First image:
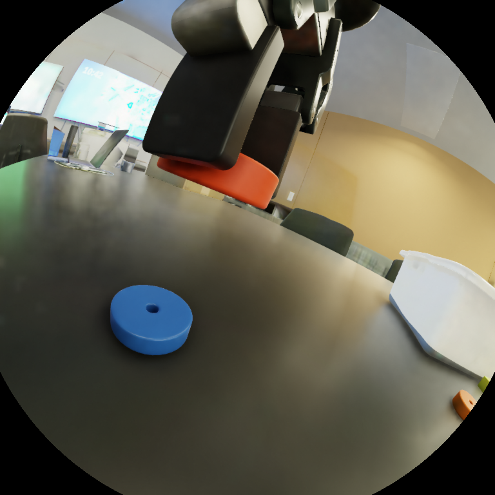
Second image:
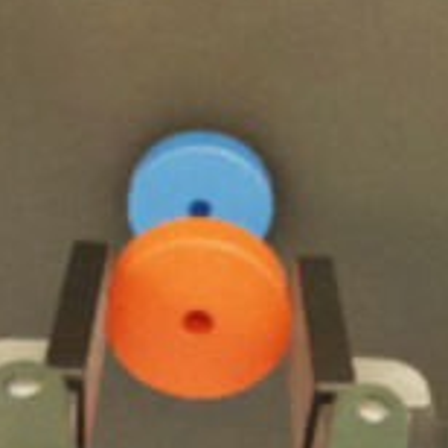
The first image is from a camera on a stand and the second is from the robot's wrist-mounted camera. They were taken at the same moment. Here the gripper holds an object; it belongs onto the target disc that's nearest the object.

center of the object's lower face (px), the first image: (210, 188)
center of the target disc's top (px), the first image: (152, 307)
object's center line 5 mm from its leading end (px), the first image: (217, 172)
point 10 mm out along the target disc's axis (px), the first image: (156, 287)
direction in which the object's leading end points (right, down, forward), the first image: [-0.39, 0.89, 0.23]
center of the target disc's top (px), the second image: (200, 211)
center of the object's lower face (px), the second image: (198, 295)
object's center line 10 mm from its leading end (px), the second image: (198, 324)
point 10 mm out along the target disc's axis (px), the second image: (199, 232)
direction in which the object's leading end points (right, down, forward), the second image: [0.03, -0.44, 0.90]
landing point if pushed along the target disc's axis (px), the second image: (200, 175)
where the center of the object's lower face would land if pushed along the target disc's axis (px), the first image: (170, 320)
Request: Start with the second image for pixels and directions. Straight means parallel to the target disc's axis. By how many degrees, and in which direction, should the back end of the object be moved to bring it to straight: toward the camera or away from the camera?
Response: 1.6°, away from the camera
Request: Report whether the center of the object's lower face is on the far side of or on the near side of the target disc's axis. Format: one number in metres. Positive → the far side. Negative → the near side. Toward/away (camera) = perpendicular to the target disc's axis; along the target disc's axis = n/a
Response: -0.0098
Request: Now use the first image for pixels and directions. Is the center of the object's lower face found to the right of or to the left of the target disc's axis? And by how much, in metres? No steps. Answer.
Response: 0.0083 m right
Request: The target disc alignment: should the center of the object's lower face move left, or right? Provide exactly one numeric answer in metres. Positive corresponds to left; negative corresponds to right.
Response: 0.0083
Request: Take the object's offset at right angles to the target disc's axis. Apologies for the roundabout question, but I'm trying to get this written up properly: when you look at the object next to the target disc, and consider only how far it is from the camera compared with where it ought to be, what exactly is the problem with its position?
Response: It's too close to the camera
